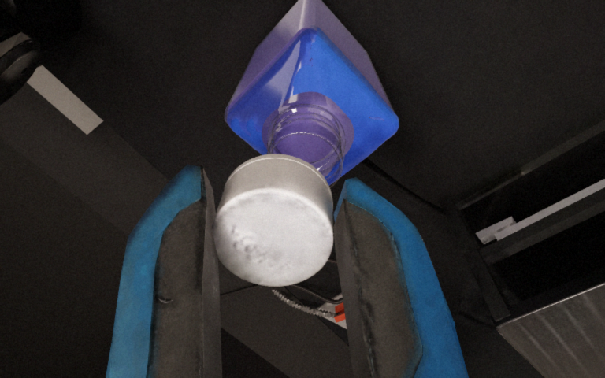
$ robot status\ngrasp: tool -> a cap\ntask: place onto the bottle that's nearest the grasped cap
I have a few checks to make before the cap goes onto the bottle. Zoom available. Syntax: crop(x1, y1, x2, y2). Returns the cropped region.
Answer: crop(160, 60, 390, 290)
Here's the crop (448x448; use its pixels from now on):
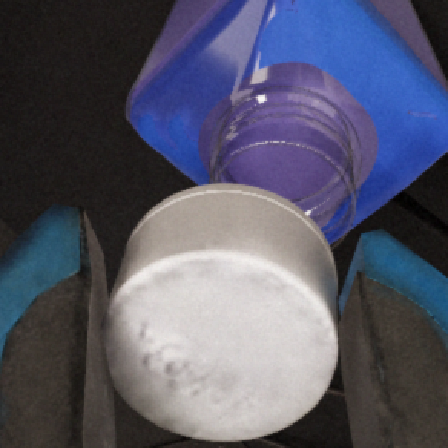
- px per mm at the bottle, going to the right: 4.5
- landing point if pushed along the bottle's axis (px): (239, 201)
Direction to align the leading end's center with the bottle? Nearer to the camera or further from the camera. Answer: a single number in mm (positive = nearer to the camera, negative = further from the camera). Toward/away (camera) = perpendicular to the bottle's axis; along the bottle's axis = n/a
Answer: 0
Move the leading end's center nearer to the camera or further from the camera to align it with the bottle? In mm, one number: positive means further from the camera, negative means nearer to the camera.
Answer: 0
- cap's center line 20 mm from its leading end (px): (219, 344)
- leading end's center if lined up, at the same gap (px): (278, 286)
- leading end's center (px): (229, 280)
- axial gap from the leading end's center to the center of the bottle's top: 29 mm
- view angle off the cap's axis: 32°
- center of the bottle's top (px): (281, 206)
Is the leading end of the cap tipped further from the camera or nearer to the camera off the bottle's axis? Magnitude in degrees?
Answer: further, 5°
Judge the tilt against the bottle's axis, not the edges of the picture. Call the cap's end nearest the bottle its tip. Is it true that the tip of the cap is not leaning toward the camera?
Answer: Yes
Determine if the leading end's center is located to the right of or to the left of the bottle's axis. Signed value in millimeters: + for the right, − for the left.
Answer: -9
